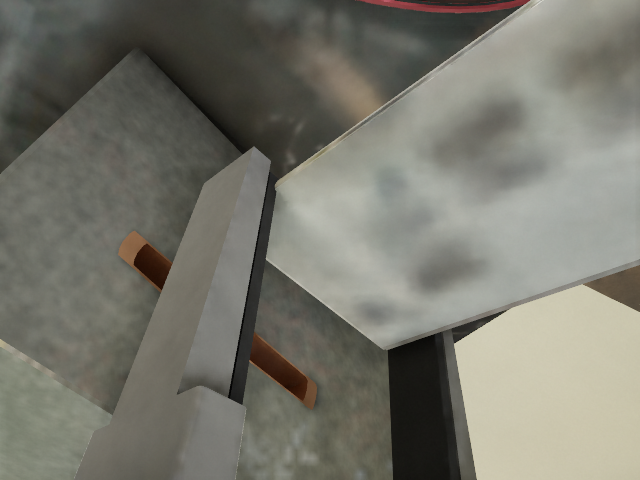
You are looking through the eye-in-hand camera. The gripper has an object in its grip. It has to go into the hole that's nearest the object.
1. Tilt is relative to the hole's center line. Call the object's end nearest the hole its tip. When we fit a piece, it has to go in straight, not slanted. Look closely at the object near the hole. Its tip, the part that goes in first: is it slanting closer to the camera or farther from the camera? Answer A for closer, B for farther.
B
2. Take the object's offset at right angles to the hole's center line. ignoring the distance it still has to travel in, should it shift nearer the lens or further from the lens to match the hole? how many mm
nearer the lens, 4.2 mm
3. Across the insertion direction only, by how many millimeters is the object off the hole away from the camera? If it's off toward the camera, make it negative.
+4.2 mm
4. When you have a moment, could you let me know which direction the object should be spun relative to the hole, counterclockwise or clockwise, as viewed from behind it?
Clockwise
